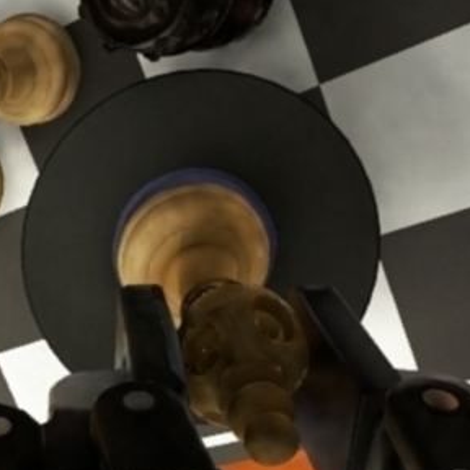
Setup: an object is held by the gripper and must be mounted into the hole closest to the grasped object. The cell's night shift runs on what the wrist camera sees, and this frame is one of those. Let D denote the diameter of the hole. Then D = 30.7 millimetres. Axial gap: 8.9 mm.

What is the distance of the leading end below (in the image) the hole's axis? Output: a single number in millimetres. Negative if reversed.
0.6
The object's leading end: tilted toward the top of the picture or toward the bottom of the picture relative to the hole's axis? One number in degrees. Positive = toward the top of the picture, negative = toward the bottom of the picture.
25
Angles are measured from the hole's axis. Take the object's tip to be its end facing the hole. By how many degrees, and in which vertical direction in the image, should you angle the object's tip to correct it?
25° down
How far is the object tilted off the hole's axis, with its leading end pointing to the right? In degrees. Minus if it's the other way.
-12
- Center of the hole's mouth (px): (193, 250)
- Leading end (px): (189, 251)
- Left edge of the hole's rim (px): (118, 250)
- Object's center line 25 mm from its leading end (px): (213, 307)
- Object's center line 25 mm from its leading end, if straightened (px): (183, 246)
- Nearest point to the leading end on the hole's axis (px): (191, 248)
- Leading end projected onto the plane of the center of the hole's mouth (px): (191, 253)
